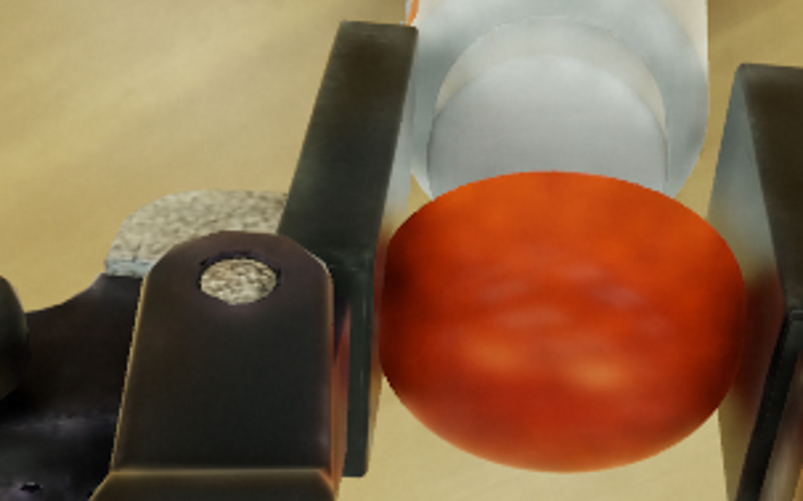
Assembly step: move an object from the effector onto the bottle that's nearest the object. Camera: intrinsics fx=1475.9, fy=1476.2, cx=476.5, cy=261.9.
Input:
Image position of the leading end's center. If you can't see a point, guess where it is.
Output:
(559,292)
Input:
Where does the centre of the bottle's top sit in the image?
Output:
(545,171)
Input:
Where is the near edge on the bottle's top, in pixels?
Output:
(551,56)
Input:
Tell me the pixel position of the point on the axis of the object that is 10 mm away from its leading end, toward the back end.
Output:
(553,394)
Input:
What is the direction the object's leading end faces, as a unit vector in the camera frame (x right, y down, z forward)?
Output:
[0.08, -0.77, 0.63]
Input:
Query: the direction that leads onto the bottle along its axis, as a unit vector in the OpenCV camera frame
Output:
[0.07, -0.51, 0.86]
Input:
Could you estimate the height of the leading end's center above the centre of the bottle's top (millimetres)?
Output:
17.2 mm
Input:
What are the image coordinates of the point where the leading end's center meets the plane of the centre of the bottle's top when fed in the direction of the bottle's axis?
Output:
(563,193)
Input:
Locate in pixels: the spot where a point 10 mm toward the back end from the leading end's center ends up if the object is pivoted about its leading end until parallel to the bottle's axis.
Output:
(556,362)
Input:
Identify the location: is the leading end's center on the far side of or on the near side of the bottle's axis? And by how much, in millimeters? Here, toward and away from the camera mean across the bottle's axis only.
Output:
far side, 2.2 mm
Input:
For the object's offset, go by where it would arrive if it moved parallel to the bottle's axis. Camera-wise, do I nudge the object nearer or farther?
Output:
nearer
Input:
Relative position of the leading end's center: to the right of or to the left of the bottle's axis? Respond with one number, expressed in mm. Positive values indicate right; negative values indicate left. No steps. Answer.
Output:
1.7
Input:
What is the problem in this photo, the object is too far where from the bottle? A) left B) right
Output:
B
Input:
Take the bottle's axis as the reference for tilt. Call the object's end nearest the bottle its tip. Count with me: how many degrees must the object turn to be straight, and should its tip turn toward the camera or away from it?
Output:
20.0 degrees, away from the camera.
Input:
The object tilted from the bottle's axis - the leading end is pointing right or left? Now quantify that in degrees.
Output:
right, 0.2°
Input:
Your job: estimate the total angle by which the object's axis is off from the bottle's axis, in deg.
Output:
20.0°
